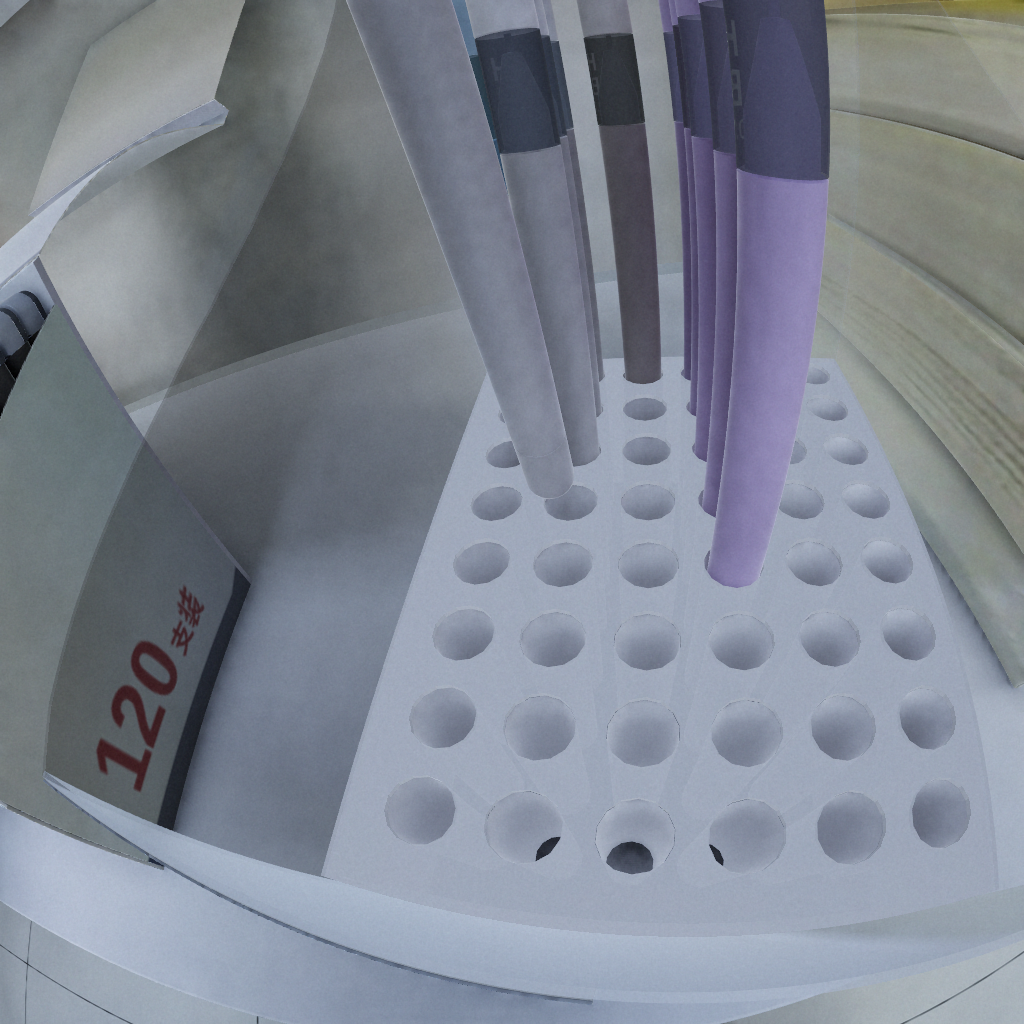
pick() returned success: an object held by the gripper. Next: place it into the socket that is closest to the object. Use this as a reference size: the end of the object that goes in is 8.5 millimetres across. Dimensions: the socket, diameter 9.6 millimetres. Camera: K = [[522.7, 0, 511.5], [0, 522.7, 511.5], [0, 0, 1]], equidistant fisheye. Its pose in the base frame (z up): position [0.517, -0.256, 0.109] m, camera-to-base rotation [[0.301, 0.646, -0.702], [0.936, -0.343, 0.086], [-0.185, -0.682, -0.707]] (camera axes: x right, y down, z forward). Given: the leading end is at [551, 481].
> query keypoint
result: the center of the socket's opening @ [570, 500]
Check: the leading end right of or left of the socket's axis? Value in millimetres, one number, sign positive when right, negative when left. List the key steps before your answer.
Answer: Leading end at [551, 481], socket at [570, 500]
Gap along the axis ≈ 2.0 mm
Pushed straight in, it lands at [553, 489]
Its miss has a component of 15.4 px left
Scale that way ≈ 5.57 px/mm
Offset = 15.4 / 5.57 = 2.8 mm
Answer: -2.8
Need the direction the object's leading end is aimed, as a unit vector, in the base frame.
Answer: [-0.19, 0.10, -0.98]
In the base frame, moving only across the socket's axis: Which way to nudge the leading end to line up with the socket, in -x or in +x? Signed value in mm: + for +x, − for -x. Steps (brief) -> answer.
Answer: Move right ≈ 2.8 mm, along [0.26, 0.97, 0.00]
Move away from the camera ≈ -3.4 mm, along [-0.97, 0.26, 0.00]
x: 2.8 × 0.26 + -3.4 × -0.97 = 4.0 mm
Answer: 4.0
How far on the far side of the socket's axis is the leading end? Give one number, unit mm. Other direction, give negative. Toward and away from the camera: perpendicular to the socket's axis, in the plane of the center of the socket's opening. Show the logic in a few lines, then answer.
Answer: Leading end at [551, 481], socket at [570, 500]
Gap along the axis ≈ 2.0 mm
Pushed straight in, it lands at [553, 489]
Its miss has a component of 13.3 px away from the camera
Scale that way ≈ 3.9 px/mm
Offset = 13.3 / 3.9 = 3.4 mm
Answer: 3.4
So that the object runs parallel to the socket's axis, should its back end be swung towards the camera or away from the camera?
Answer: away
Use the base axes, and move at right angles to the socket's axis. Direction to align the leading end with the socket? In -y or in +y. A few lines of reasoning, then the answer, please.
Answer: Move right ≈ 2.8 mm, along [0.26, 0.97, 0.00]
Move away from the camera ≈ -3.4 mm, along [-0.97, 0.26, 0.00]
y: 2.8 × 0.97 + -3.4 × 0.26 = 1.8 mm
Answer: +y
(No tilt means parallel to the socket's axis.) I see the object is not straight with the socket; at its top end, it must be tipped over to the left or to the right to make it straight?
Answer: It must be tipped to the right.
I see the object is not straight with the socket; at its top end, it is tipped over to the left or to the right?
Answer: It is tipped to the left.
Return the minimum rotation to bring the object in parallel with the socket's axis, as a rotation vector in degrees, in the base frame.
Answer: [-6, -11, 0]
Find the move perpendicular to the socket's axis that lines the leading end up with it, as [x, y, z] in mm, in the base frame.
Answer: [4.0, 1.8, 0.0]
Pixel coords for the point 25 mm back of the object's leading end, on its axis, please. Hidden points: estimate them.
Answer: [523, 384]
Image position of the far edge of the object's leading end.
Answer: [548, 462]
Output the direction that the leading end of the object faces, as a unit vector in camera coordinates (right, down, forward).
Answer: [0.22, 0.51, 0.83]
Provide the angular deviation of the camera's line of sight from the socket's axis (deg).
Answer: 45
